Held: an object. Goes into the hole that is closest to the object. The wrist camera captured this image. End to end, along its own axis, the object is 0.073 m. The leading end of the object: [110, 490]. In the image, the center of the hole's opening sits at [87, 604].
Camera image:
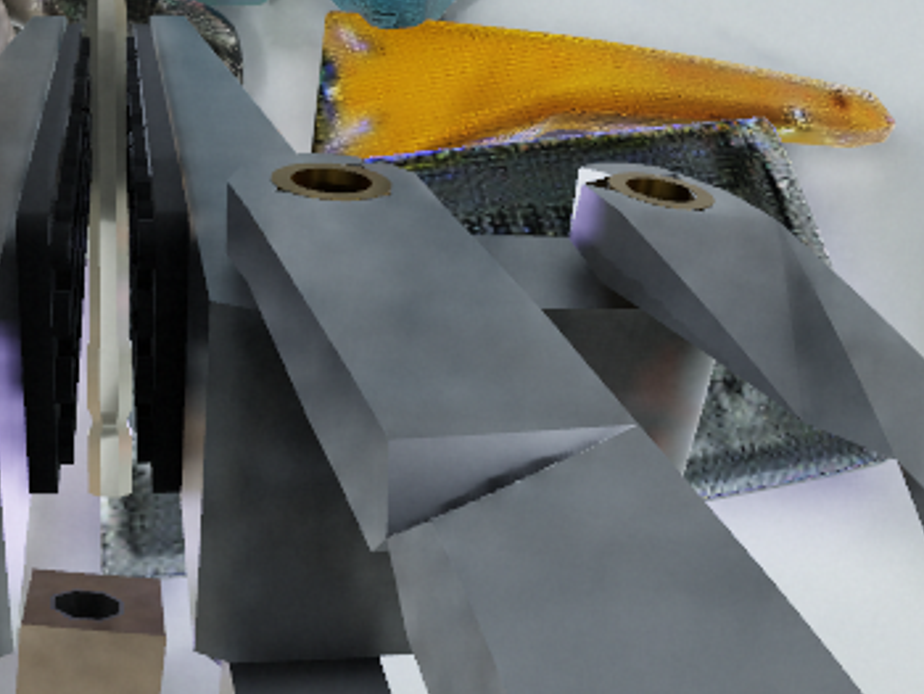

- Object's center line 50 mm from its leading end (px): [107, 118]
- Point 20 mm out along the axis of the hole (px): [98, 473]
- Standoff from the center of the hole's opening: 18.2 mm
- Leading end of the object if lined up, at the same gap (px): [97, 485]
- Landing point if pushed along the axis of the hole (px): [99, 610]

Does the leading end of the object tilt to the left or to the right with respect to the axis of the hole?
Right

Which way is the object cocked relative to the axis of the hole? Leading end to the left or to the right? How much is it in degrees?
Right, 5°
